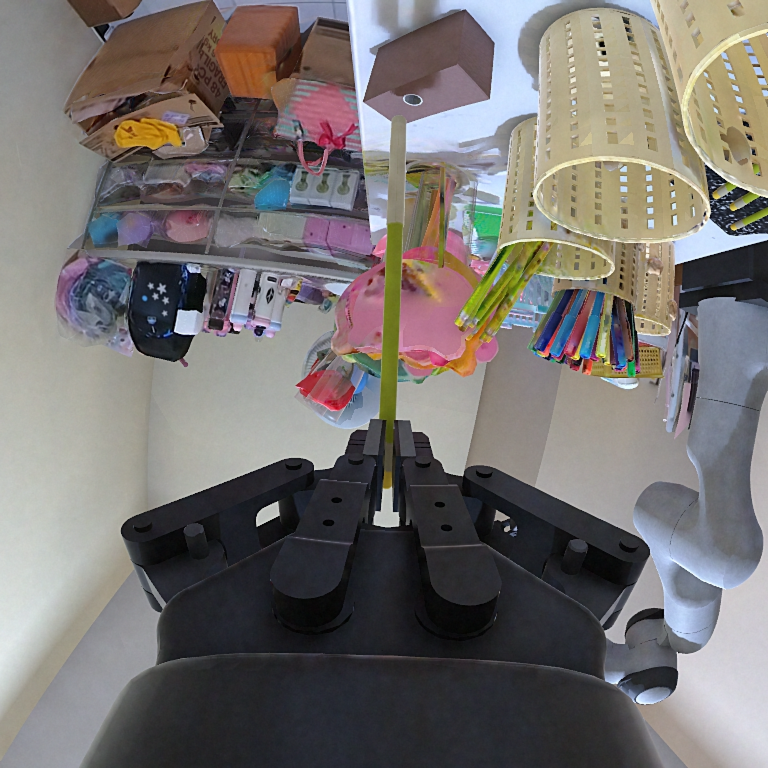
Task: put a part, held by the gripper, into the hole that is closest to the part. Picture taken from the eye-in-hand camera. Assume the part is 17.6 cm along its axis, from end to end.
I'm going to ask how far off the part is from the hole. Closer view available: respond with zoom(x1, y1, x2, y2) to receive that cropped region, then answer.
zoom(350, 50, 450, 150)
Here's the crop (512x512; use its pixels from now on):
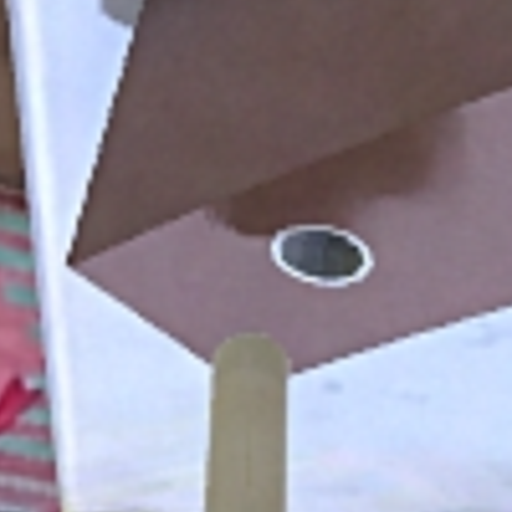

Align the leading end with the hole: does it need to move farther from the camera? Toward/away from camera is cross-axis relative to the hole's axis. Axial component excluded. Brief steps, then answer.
Leading end at (251, 348), hole at (321, 255)
Gap along the axis ≈ 18.8 mm
Pushed straight in, it lands at (281, 215)
Its miss has a component of 31.6 px closer to the camera
Scale that way ≈ 5.62 px/mm
Offset = 31.6 / 5.62 = 5.6 mm
Answer: Yes

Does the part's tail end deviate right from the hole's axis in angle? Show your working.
Leading end at (251, 348)
10 mm back along its center line: (248, 422)
If it were straight, that would be at (234, 426)
The difference has a component of 13.6 px right
At about 10.49 px/mm, that's 13.6 / 10.49 = 1.3 mm
Its tail end leans asin(1.3 / 10) = 7° that way, so its leading end points left
Answer: Yes

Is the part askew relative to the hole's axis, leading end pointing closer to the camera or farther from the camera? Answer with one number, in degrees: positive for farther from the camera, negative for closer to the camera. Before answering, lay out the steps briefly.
Leading end at (251, 348)
10 mm back along its center line: (248, 422)
If it were straight, that would be at (234, 426)
The difference has a component of 4.9 px closer to the camera
At about 5.38 px/mm, that's 4.9 / 5.38 = 0.9 mm
Its tail end leans asin(0.9 / 10) = 5° that way, so its leading end points farther from the camera
Answer: 5
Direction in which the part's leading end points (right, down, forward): [0.04, -1.00, 0.00]
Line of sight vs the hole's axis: 51°
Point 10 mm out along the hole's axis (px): (307, 324)
